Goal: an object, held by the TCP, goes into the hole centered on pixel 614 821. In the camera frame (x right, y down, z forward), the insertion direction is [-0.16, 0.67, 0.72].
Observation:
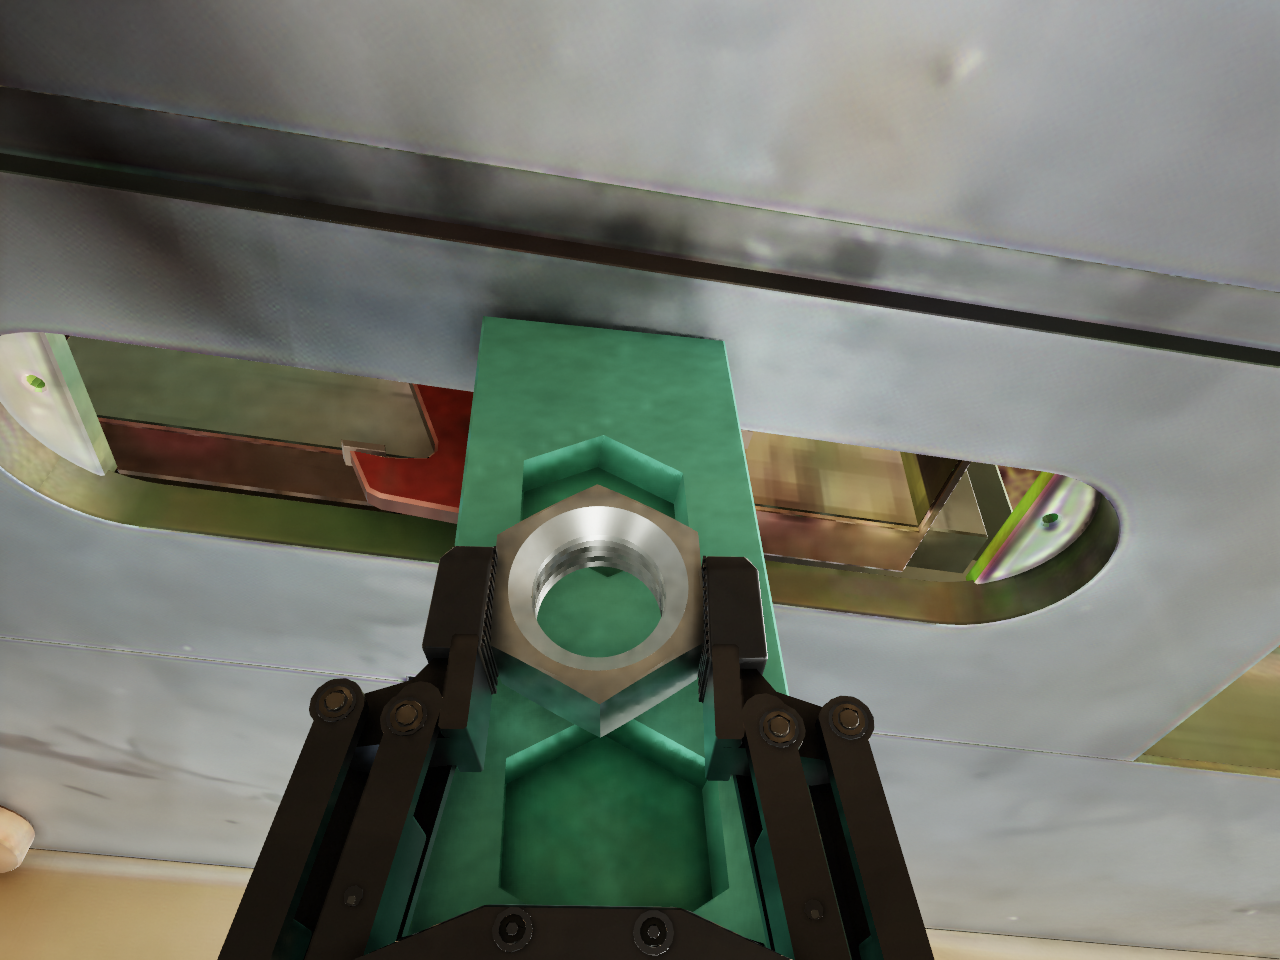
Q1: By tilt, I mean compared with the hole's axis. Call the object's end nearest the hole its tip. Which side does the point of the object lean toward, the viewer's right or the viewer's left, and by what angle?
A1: The viewer's right, 5°

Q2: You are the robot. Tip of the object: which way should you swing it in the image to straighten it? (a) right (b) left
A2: b

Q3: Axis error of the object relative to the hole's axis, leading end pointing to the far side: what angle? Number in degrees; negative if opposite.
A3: 12

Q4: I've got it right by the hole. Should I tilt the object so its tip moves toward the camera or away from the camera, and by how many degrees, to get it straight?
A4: Tip toward the camera, 12°

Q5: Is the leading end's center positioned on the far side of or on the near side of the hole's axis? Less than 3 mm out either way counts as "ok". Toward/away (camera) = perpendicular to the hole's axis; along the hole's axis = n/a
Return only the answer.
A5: Far side

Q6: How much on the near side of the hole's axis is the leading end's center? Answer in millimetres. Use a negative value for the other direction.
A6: -24

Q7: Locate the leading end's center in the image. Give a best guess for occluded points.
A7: (599, 630)

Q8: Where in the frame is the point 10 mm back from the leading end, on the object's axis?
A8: (598, 607)

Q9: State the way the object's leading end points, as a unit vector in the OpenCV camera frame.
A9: [-0.03, 0.53, 0.84]

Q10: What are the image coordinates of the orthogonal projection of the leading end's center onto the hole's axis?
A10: (630, 777)

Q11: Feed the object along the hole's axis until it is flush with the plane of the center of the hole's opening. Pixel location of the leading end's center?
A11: (587, 681)
